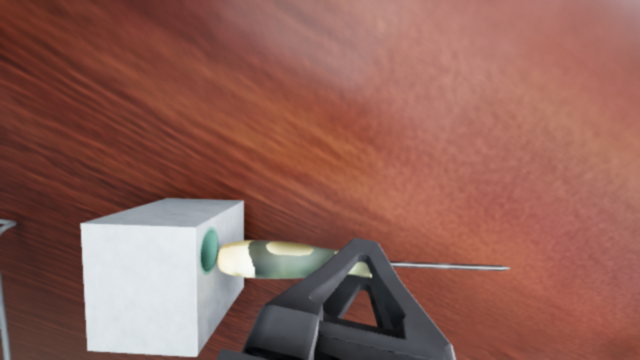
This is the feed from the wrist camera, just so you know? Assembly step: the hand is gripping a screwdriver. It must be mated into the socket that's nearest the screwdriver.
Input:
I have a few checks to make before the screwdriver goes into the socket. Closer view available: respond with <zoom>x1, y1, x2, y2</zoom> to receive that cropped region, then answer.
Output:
<zoom>150, 150, 360, 360</zoom>
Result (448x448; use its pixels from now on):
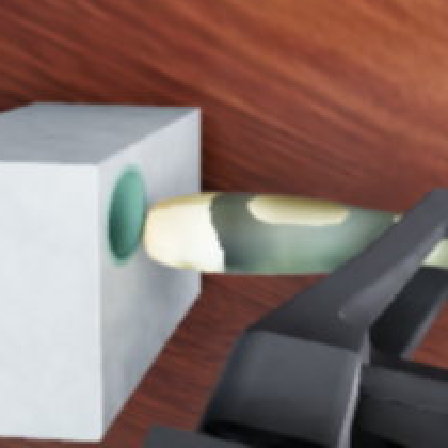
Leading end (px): (148, 229)
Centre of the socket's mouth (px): (127, 214)
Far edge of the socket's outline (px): (143, 215)
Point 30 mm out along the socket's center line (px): (248, 219)
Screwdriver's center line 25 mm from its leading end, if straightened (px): (242, 233)
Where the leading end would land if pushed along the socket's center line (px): (144, 229)
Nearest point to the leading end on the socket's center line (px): (131, 214)
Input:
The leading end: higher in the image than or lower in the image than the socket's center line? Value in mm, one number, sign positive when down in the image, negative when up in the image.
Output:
+4
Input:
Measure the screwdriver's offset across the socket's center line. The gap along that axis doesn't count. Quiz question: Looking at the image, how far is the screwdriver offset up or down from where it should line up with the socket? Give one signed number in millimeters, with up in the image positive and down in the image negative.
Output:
-4 mm
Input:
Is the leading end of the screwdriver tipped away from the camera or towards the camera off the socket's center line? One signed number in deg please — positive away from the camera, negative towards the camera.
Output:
-1
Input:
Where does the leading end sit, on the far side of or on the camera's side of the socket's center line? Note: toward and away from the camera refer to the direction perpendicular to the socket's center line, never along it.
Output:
Far side
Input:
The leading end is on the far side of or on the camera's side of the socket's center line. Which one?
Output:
Far side
